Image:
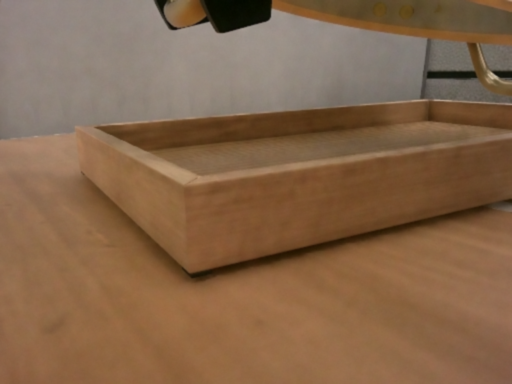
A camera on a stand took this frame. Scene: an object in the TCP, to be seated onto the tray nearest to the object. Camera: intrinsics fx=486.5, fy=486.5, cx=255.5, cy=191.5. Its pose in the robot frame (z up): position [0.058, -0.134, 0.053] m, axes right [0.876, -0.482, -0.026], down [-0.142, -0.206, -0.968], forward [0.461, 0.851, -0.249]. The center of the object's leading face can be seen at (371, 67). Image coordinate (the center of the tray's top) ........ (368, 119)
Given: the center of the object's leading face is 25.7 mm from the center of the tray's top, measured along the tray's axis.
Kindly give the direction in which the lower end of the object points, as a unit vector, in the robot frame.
[-0.18, 0.11, -0.98]

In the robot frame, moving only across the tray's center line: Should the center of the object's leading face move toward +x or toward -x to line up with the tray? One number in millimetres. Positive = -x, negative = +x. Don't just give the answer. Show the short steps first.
Move to the right ≈ -0.3 mm, along [0.75, -0.67, 0.00]
Move further from the camera ≈ -2.1 mm, along [0.67, 0.75, 0.00]
x: -0.3 × 0.75 + -2.1 × 0.67 = -1.6 mm
=> 1.6

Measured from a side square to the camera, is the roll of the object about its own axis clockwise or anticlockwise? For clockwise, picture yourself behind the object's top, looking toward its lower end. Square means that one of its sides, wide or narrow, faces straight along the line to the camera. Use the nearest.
Anticlockwise

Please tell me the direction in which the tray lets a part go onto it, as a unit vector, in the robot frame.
[0.00, 0.00, -1.00]

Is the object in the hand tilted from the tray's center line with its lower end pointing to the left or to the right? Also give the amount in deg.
12 deg left

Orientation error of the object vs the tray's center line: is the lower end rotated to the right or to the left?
Left

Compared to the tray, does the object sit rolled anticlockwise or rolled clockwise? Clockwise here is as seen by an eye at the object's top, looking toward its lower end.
Clockwise

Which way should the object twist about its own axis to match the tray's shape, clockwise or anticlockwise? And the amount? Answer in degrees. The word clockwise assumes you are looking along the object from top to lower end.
7 deg anticlockwise

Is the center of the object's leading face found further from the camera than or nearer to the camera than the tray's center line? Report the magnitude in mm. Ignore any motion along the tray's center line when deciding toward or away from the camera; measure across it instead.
Can't tell exactly from this view: probably between 10.0 mm nearer and 10.0 mm further. A closer look or another angle would help.

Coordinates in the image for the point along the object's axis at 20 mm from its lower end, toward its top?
(381, 25)

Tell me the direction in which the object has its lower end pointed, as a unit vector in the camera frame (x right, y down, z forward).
[-0.18, 0.95, 0.26]

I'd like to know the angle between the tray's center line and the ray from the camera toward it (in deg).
84

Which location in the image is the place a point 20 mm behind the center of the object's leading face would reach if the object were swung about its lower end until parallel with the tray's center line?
(372, 24)

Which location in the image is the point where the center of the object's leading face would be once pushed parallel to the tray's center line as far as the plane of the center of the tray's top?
(369, 119)

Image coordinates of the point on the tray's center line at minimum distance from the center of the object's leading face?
(370, 67)

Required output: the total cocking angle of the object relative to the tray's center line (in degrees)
12
